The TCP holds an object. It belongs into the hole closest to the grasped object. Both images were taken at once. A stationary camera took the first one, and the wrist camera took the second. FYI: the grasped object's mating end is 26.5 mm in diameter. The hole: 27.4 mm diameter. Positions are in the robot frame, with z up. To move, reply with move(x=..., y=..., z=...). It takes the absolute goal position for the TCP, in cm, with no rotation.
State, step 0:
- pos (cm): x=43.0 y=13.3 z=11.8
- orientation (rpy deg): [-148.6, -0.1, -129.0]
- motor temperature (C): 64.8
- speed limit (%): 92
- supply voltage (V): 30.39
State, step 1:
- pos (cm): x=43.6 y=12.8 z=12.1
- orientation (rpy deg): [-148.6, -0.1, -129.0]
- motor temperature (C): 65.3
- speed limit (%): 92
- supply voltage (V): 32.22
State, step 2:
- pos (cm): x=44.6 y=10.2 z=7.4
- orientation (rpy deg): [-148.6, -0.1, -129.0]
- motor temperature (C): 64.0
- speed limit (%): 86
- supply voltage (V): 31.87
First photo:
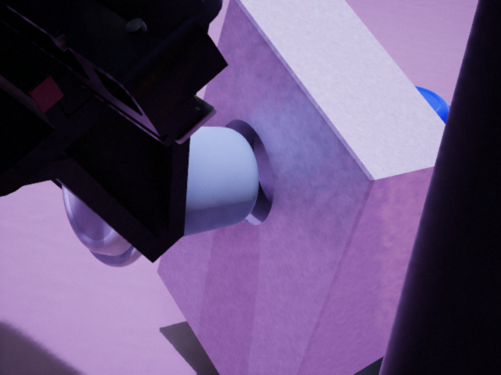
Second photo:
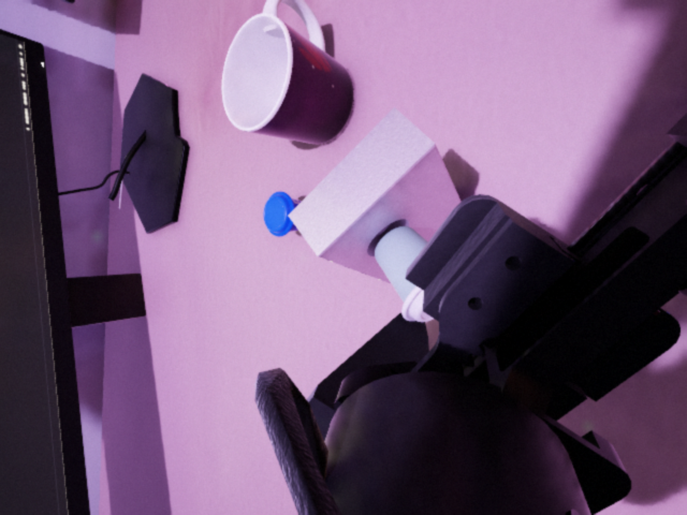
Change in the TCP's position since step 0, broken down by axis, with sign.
x=1.6 y=-3.1 z=-4.4
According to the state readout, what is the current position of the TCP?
x=44.6 y=10.2 z=7.4
